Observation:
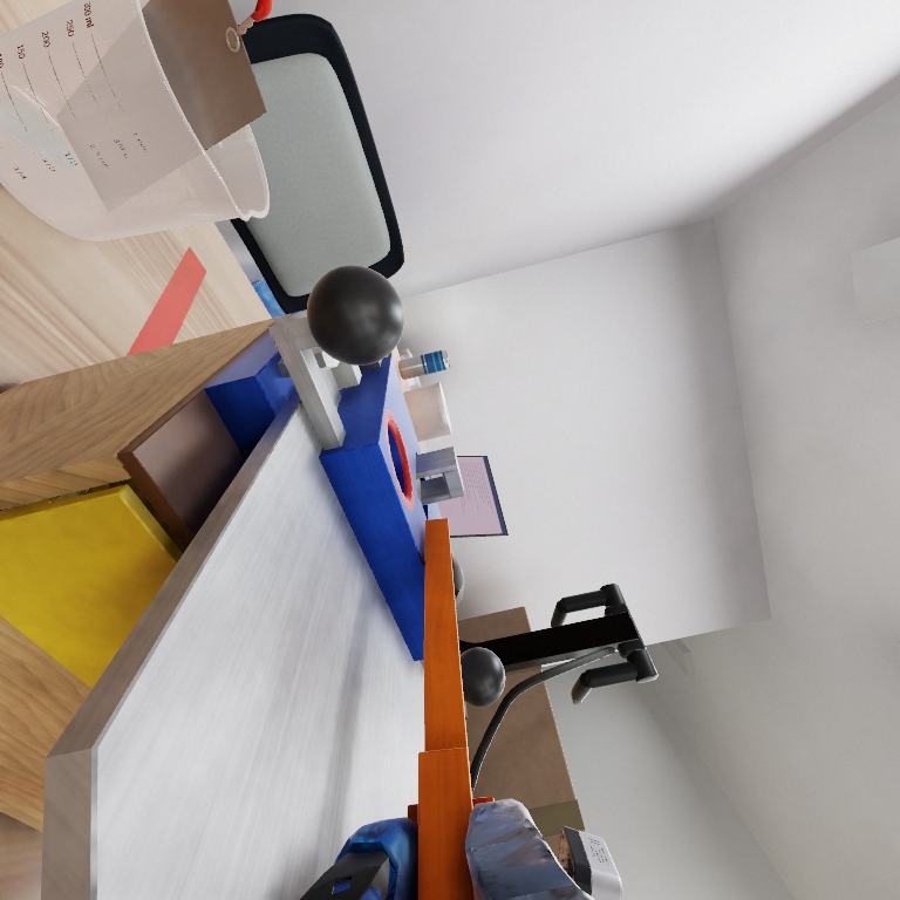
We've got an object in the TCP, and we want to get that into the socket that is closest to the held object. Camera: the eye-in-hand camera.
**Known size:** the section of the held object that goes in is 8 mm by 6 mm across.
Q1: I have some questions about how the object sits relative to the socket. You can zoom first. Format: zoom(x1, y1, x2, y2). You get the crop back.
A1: zoom(350, 450, 490, 590)
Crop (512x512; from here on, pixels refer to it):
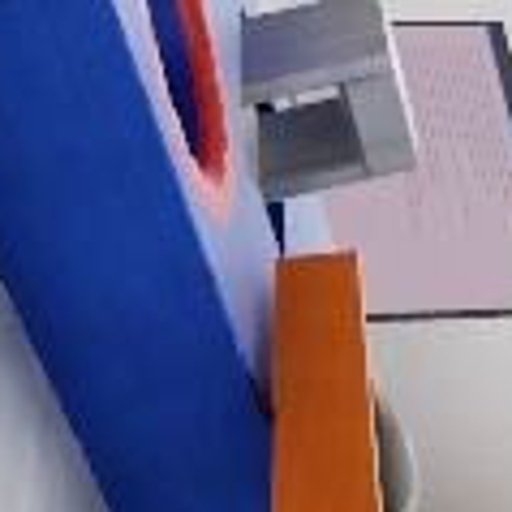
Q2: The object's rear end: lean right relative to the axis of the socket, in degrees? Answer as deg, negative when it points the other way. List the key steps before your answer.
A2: Leading end at (318, 271)
20 mm back along its center line: (326, 428)
If it were straight, that would be at (330, 429)
The difference has a component of 4.1 px left
At about 11.97 px/mm, that's 4.1 / 11.97 = 0.3 mm
Its rear end leans asin(0.3 / 20) = 1° that way, so its leading end points right
Answer: -1
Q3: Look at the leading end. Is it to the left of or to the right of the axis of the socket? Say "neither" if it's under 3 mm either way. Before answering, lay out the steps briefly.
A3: Leading end at (318, 271), socket at (297, 136)
Gap along the axis ≈ 22.7 mm
Pushed straight in, it lands at (308, 133)
Its miss has a component of 11.2 px right
Scale that way ≈ 9.27 px/mm
Offset = 11.2 / 9.27 = 1.2 mm
Answer: neither
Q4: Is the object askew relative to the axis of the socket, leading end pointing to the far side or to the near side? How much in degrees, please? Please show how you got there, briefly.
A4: If it were straight, the object would be seen about 41° from end-on
It's seen about 40° from end-on
Its rear end leans 41 - 40 = 1° to the near side, so its leading end points to the far side
Answer: 1° to the far side
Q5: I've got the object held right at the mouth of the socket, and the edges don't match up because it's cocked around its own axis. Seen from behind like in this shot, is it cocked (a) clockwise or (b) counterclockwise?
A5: a
